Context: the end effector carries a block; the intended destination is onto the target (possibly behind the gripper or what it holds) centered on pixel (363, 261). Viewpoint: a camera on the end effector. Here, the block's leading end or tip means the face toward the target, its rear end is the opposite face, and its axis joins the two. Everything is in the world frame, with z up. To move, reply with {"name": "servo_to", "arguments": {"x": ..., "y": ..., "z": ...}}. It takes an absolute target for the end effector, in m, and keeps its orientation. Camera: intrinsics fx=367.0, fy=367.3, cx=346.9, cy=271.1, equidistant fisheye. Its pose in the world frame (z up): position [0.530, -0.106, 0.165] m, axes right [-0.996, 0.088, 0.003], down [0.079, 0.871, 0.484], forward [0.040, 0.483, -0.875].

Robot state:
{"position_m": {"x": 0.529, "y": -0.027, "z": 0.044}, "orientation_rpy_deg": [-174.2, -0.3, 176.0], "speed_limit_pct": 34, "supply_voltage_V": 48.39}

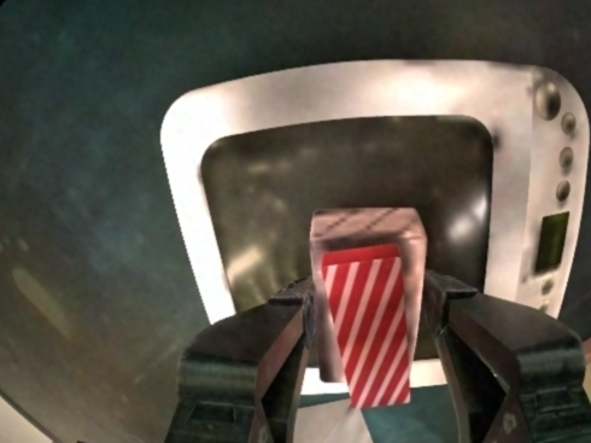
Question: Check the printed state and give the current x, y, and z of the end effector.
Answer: {"x": 0.529, "y": -0.027, "z": 0.044}

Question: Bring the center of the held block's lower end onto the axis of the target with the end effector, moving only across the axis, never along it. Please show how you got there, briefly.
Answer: Now at {"x": 0.529, "y": -0.027, "z": 0.044}
Move by {"x": 0.000, "y": -0.007, "z": 0.000}
x: 0.529 + 0.000 = 0.529
y: -0.027 - 0.007 = -0.034
z: 0.044 + 0.000 = 0.044
So: {"name": "servo_to", "arguments": {"x": 0.529, "y": -0.034, "z": 0.044}}

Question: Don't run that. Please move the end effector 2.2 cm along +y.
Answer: {"name": "servo_to", "arguments": {"x": 0.529, "y": -0.005, "z": 0.044}}
